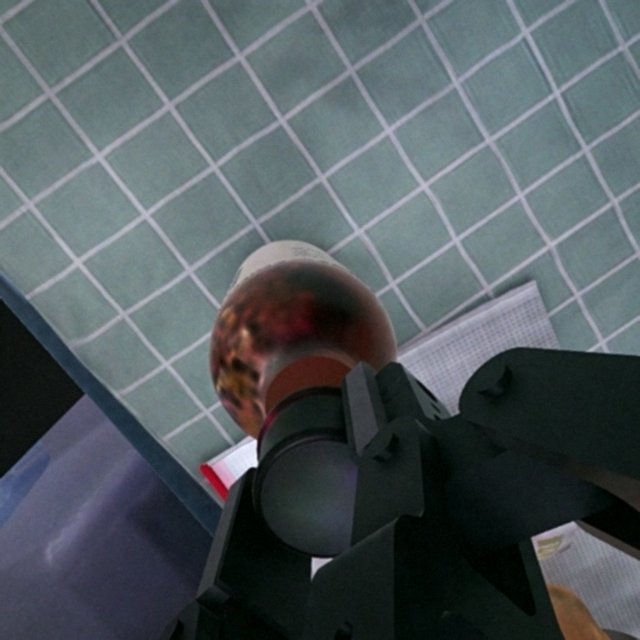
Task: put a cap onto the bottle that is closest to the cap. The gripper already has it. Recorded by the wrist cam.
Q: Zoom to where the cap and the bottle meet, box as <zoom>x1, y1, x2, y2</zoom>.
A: <zoom>190, 310, 490, 610</zoom>
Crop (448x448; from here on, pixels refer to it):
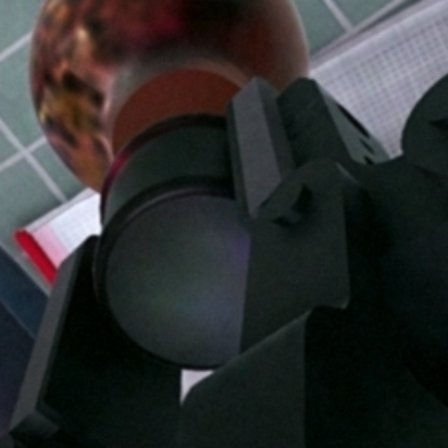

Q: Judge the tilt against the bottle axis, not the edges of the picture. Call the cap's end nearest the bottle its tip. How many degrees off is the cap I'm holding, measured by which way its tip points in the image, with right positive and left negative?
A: 7°

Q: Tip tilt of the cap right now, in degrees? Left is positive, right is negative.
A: -7°
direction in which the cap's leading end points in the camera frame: [0.01, -0.24, 0.97]

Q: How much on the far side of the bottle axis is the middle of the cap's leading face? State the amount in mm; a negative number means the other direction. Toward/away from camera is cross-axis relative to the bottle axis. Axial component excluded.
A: +8.4
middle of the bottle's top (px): [188, 142]
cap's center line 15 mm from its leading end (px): [202, 258]
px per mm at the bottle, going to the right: 5.8
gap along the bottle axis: 7.6 mm
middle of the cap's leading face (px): [202, 207]
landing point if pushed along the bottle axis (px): [197, 186]
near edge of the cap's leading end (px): [179, 113]
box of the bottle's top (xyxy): [111, 68, 264, 212]
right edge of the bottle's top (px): [262, 123]
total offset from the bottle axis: 8.4 mm
